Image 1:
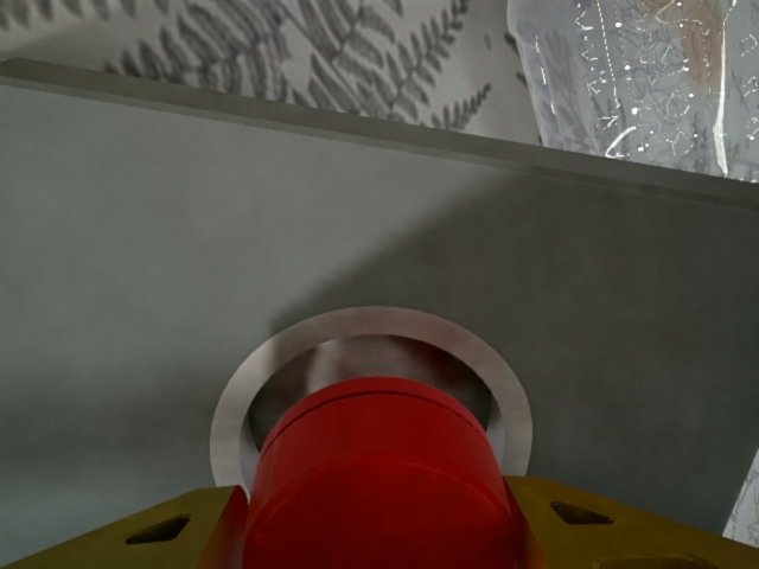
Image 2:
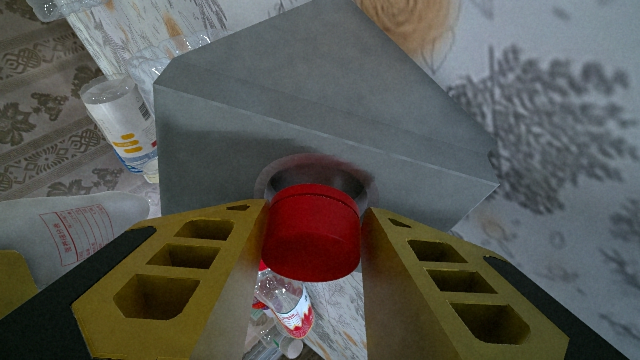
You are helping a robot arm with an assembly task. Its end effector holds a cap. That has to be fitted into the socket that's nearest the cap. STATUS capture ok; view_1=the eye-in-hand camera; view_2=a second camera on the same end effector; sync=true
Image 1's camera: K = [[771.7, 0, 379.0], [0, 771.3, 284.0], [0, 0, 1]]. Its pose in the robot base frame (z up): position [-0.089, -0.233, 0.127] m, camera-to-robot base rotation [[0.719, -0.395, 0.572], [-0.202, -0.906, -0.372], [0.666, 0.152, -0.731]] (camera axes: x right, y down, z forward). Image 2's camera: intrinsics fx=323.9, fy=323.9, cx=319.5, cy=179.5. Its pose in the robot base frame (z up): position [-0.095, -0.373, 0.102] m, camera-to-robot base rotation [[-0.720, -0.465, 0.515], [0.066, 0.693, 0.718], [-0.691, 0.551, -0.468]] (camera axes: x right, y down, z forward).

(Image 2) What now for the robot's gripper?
It's lined up and straight, so slide it straight in.
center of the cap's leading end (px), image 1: (376, 481)
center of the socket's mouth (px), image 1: (374, 454)
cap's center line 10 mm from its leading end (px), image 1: (380, 535)
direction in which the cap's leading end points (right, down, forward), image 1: [-0.04, -0.36, 0.93]
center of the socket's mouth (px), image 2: (315, 200)
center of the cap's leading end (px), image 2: (313, 214)
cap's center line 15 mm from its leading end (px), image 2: (309, 255)
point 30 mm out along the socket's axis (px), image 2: (307, 285)
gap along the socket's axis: 6 mm
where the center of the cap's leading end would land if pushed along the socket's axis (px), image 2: (314, 200)
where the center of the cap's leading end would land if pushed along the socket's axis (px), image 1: (375, 454)
